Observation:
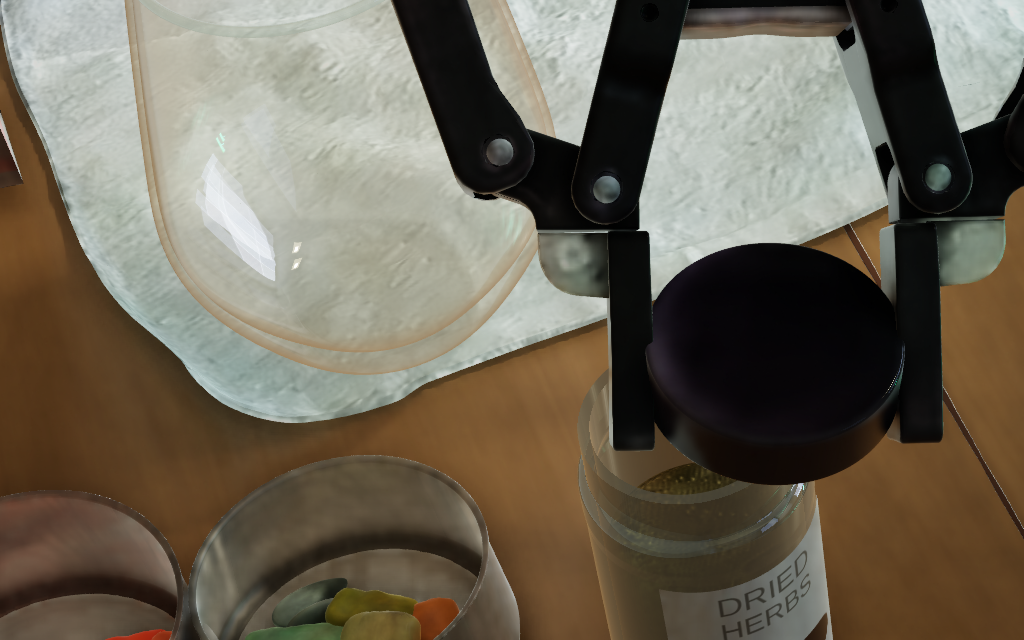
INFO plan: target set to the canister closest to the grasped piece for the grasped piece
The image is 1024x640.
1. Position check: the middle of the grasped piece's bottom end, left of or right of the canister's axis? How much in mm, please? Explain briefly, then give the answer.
Bottom at (771, 382), canister at (686, 418)
Gap along the axis ≈ 5.3 mm
Pushed straight on, it lands at (773, 402)
Its miss has a component of 88.3 px right
Scale that way ≈ 5.76 px/mm
Offset = 88.3 / 5.76 = 15.3 mm
Answer: 15.3 mm right
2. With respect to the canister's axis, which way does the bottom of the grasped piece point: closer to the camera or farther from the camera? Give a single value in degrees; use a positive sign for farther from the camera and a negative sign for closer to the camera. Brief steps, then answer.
If it were straight, the grasped piece would be seen about 42° from end-on
It's seen about 38° from end-on
Its rear end leans 42 - 38 = 4° closer to the camera, so its bottom points farther from the camera
Answer: +4
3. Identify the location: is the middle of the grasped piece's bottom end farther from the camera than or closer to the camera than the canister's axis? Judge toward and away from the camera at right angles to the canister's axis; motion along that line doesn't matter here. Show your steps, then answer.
Bottom at (771, 382), canister at (686, 418)
Gap along the axis ≈ 5.3 mm
Pushed straight on, it lands at (773, 402)
Its miss has a component of 4.0 px farther from the camera
Scale that way ≈ 4.3 px/mm
Offset = 4.0 / 4.3 = 0.9 mm
Answer: Farther
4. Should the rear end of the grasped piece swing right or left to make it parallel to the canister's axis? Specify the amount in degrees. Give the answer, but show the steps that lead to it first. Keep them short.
Bottom at (771, 382)
10 mm back along its center line: (774, 346)
If it were straight, that would be at (766, 343)
The difference has a component of 7.3 px right
At about 5.92 px/mm, that's 7.3 / 5.92 = 1.2 mm
Its rear end leans asin(1.2 / 10) = 7° that way, so its bottom points left
Answer: 7° left
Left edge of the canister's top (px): (576, 433)
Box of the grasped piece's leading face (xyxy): [643, 284, 899, 486]
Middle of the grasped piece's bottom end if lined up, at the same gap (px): (683, 398)
